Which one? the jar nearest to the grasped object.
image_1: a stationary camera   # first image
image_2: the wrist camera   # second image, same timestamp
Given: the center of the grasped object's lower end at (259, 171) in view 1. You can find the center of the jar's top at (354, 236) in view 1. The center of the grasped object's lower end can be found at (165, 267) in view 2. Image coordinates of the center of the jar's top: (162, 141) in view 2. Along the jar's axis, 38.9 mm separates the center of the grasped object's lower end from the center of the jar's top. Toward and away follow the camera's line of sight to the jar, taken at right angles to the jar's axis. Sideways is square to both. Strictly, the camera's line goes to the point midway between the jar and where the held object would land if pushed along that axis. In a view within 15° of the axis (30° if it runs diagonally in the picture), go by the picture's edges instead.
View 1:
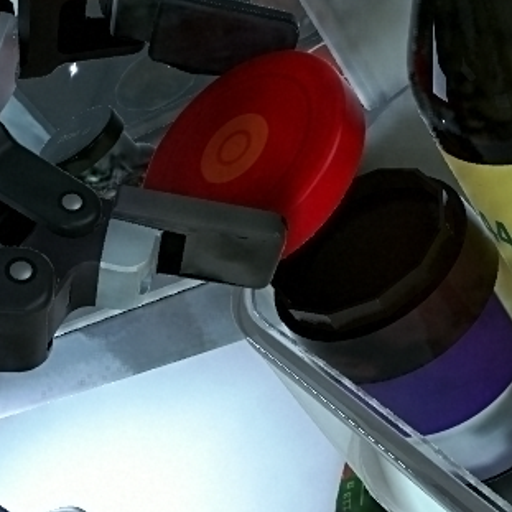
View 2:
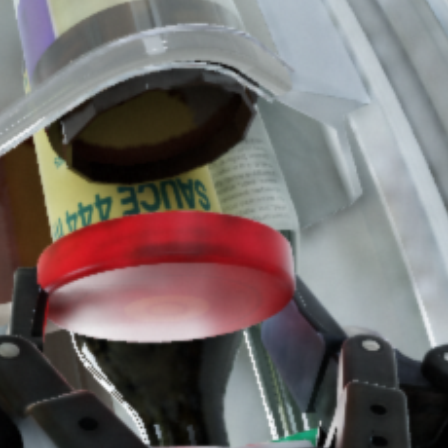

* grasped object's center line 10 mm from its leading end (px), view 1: (236, 149)
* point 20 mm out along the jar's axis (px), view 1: (321, 187)
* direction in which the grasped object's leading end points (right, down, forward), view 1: [0.54, 0.51, 0.67]
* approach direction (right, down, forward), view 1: [0.48, 0.68, 0.55]
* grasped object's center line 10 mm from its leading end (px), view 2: (166, 305)
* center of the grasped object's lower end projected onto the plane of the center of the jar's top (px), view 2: (129, 134)
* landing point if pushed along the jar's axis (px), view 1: (330, 269)

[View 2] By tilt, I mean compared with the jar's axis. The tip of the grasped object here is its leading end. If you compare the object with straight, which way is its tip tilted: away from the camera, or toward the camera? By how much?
Away from the camera, 7 degrees

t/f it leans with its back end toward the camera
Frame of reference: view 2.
true

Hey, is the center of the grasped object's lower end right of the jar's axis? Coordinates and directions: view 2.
no

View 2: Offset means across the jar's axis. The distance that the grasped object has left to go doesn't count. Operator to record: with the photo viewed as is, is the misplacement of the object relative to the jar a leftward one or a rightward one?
Leftward

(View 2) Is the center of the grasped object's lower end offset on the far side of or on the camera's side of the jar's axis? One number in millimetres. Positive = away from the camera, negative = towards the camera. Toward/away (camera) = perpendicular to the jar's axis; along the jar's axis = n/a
-10
